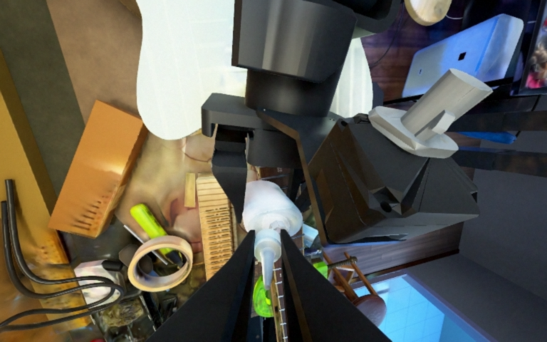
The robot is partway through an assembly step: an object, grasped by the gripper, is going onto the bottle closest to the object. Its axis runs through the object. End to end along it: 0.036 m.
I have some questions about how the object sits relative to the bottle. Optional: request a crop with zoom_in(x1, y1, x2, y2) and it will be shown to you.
zoom_in(240, 190, 340, 290)
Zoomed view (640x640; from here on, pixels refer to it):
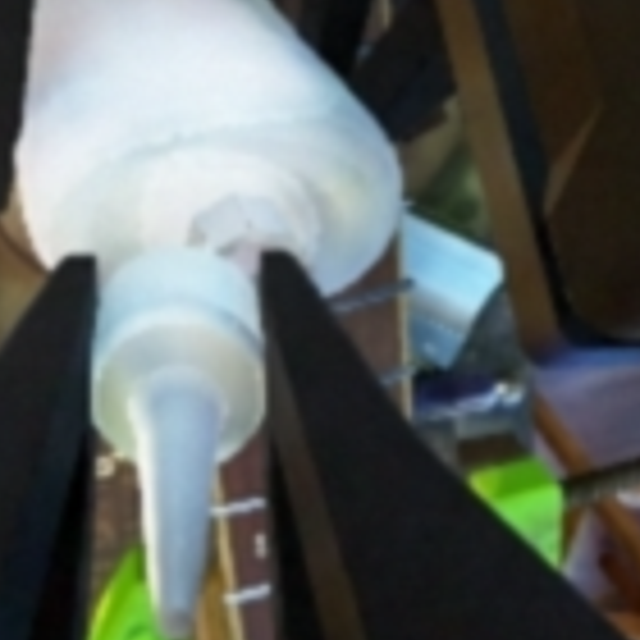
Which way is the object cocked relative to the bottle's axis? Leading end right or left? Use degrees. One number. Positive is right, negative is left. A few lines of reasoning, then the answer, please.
Leading end at (178,325)
30 mm back along its center line: (175,563)
If it were straight, that would be at (262,574)
The difference has a component of 76.0 px left
At about 14.48 px/mm, that's 76.0 / 14.48 = 5.2 mm
Its rear end leans asin(5.2 / 30) = 10° that way, so its leading end points right
So: 10
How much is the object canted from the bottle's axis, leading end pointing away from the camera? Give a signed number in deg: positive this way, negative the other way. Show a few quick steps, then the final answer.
Leading end at (178,325)
30 mm back along its center line: (175,563)
If it were straight, that would be at (262,574)
The difference has a component of 40.6 px closer to the camera
At about 11.29 px/mm, that's 40.6 / 11.29 = 3.6 mm
Its rear end leans asin(3.6 / 30) = 7° that way, so its leading end points farther from the camera
So: 7
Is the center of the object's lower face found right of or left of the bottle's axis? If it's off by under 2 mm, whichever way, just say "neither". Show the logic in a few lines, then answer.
Leading end at (178,325), bottle at (256,283)
Gap along the axis ≈ 4.9 mm
Pushed straight on, it lands at (169,296)
Its miss has a component of 86.2 px left
Scale that way ≈ 9.96 px/mm
Offset = 86.2 / 9.96 = 8.7 mm
So: left
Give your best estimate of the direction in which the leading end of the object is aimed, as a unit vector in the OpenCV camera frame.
[-0.02, -0.17, 0.99]
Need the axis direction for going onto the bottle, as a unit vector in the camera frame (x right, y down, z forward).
[-0.23, -0.21, 0.95]
